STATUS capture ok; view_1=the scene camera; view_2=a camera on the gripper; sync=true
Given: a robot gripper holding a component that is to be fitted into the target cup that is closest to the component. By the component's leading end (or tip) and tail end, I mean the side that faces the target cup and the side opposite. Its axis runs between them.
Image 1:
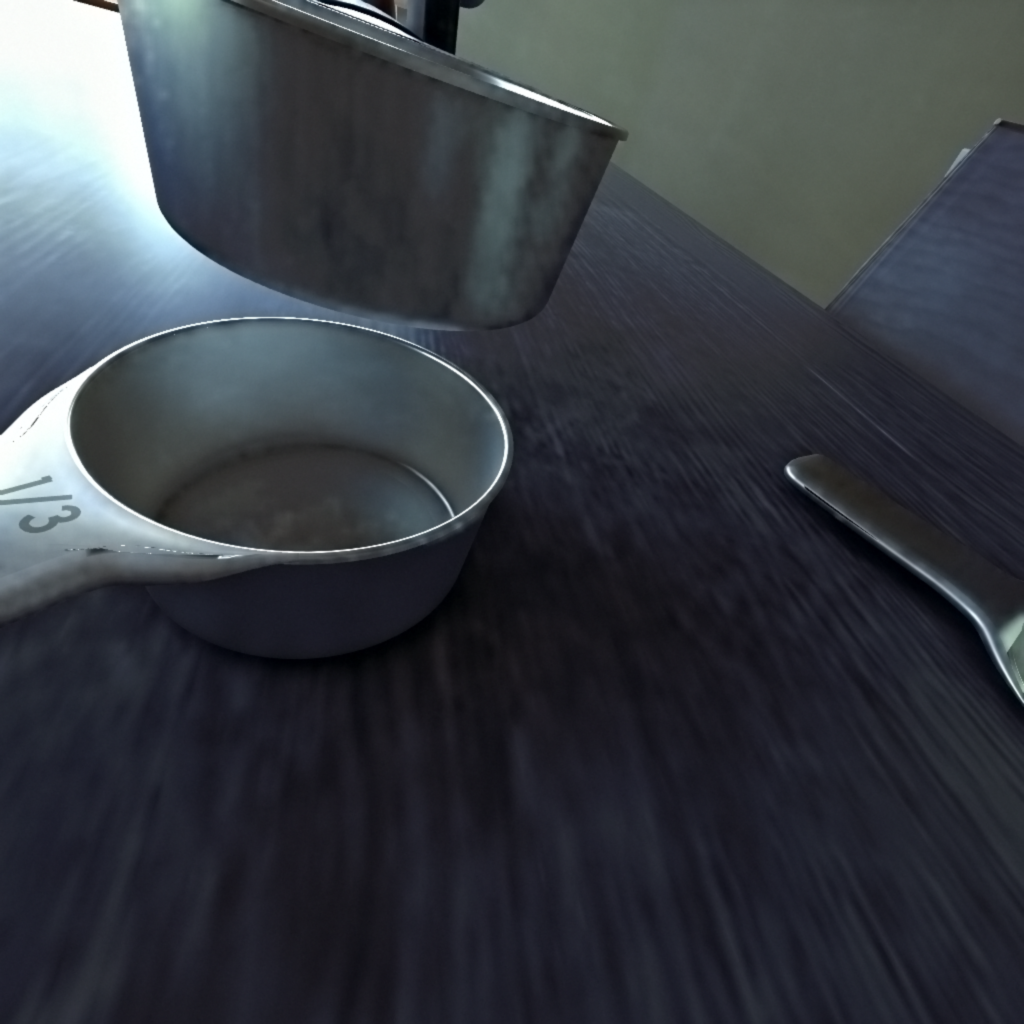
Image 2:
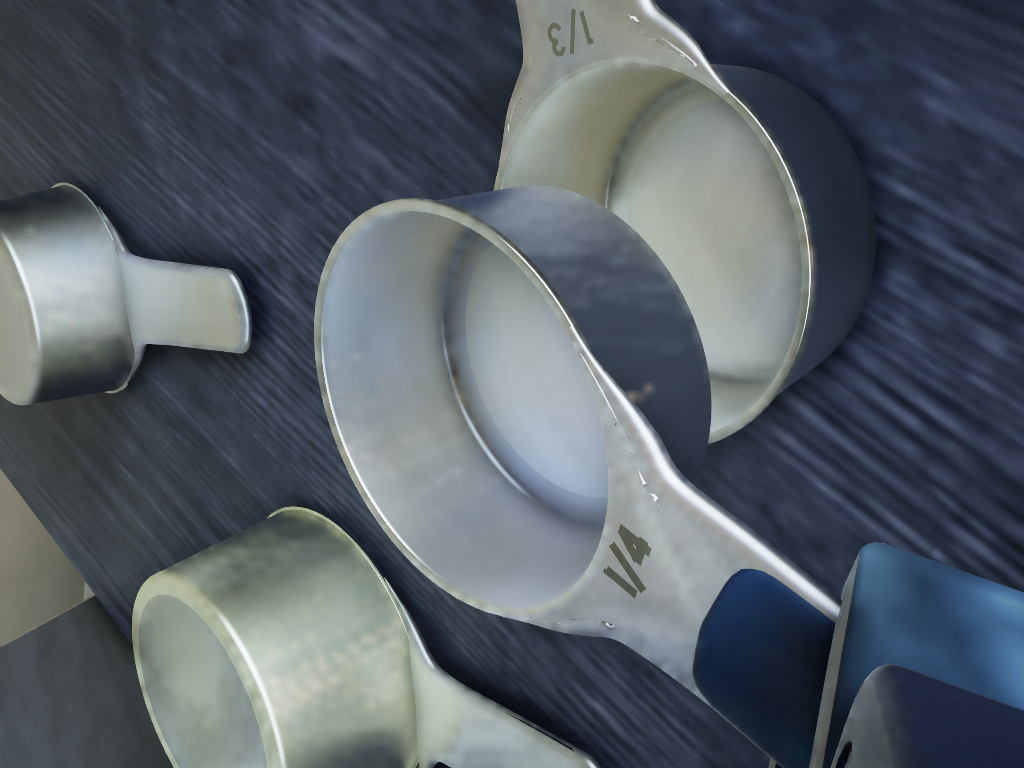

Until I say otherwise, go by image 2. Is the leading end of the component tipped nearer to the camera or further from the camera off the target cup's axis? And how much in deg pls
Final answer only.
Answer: Nearer, 2°
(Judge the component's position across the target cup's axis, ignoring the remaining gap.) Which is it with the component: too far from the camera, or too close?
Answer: Too close to the camera, 1 mm.
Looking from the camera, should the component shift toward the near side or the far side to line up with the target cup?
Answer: Far side
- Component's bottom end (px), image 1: [374, 250]
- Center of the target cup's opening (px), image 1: [316, 407]
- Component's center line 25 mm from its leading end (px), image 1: [401, 40]
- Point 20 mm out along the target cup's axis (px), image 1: [315, 283]
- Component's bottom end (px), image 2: [568, 362]
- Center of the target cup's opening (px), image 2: [631, 259]
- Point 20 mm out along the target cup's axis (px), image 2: [550, 283]
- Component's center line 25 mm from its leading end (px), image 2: [446, 417]
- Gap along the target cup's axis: 23 mm
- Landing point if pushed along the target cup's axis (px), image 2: [658, 329]
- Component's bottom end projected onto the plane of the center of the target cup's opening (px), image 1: [366, 382]
